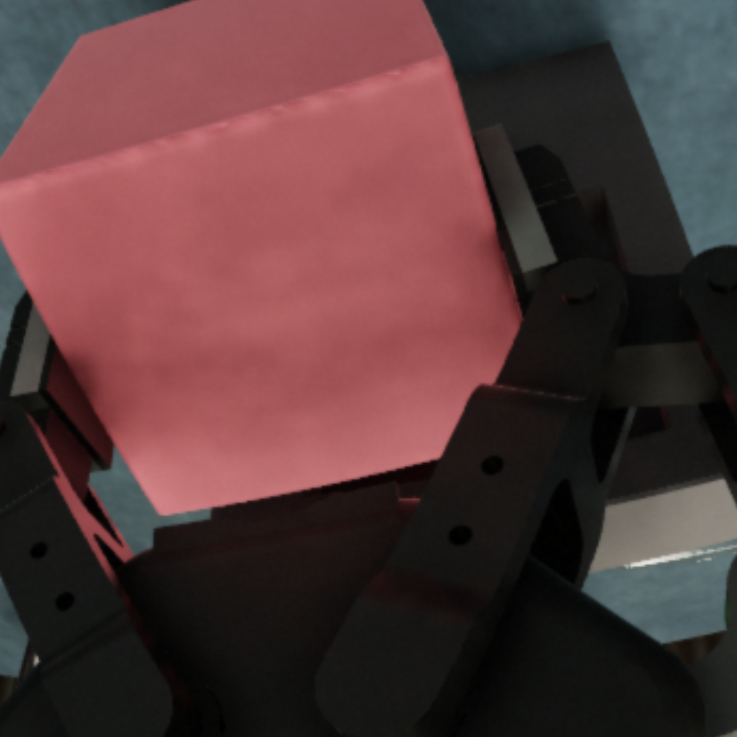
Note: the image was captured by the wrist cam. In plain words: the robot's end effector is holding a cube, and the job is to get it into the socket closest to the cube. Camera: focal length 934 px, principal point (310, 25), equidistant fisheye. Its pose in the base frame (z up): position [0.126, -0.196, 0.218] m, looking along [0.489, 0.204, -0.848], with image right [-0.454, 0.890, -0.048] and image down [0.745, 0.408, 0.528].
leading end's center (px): (342, 360)
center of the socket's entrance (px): (469, 329)
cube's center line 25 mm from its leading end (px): (303, 263)
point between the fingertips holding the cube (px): (284, 226)
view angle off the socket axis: 40 deg
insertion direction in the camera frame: [0.30, 0.82, 0.49]
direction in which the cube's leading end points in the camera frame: [0.30, 0.90, 0.30]
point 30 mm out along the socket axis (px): (439, 233)
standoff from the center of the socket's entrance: 9.4 mm
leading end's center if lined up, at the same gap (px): (461, 301)
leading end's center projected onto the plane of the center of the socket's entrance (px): (354, 386)
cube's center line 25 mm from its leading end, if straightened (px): (303, 280)
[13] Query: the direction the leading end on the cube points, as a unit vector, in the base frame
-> [0.68, 0.70, 0.20]
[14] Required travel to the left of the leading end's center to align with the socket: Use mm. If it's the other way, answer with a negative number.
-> -26.7
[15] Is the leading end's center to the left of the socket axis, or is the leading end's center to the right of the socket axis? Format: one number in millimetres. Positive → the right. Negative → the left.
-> -26.7
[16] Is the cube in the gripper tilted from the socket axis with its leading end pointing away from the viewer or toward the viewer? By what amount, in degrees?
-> 12 deg toward
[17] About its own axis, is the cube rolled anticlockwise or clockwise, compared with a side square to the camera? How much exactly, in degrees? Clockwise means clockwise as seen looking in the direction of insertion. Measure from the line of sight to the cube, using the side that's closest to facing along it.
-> 12 deg clockwise
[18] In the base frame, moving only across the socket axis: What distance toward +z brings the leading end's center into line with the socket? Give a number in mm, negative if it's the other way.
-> -10.0
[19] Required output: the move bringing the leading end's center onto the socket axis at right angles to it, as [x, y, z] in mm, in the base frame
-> [-17.6, 17.7, -10.0]
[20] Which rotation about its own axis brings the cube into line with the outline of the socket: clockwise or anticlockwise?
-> clockwise
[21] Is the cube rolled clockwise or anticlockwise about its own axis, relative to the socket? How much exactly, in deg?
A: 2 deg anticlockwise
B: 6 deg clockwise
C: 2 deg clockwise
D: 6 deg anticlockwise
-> D
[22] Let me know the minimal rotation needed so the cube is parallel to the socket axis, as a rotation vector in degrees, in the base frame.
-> [-8, 8, -1]
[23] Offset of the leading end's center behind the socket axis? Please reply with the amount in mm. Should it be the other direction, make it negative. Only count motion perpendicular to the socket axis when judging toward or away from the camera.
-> -3.1
